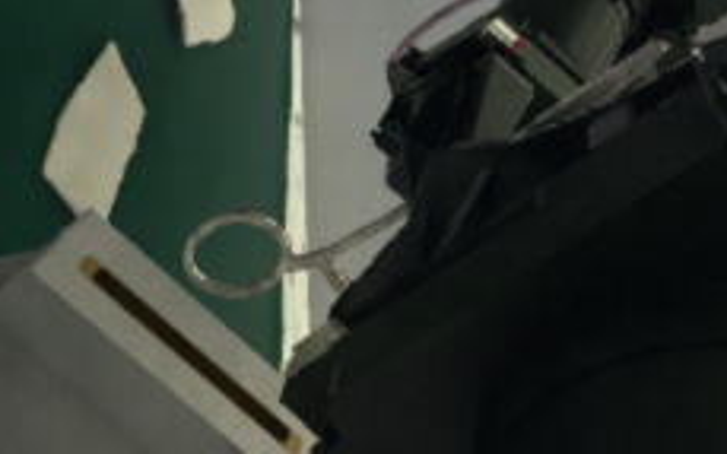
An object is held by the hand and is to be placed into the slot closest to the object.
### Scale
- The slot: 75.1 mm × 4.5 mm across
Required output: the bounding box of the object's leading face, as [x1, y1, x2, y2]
[180, 267, 326, 415]

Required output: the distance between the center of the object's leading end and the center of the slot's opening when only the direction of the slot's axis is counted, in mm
20 mm

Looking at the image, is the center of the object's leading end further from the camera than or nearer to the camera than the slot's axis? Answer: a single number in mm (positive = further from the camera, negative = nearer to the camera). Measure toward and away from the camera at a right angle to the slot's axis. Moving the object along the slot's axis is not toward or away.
7

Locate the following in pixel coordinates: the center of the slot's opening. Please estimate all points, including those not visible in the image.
(194, 357)

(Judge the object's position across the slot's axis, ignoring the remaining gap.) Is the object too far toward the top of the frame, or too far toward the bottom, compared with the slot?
Too far toward the bottom

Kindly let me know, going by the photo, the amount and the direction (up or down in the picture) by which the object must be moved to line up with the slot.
Up, 4 mm

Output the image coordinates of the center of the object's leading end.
(255, 343)

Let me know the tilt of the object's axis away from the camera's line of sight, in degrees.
58 degrees

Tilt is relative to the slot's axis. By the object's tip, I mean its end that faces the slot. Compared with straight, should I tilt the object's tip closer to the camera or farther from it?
Farther from the camera.

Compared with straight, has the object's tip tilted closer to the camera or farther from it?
Closer to the camera.

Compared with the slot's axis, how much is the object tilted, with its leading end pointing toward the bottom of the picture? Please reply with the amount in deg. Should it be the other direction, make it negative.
10

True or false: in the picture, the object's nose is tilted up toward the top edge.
False

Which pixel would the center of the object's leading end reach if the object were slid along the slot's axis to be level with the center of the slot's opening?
(219, 361)
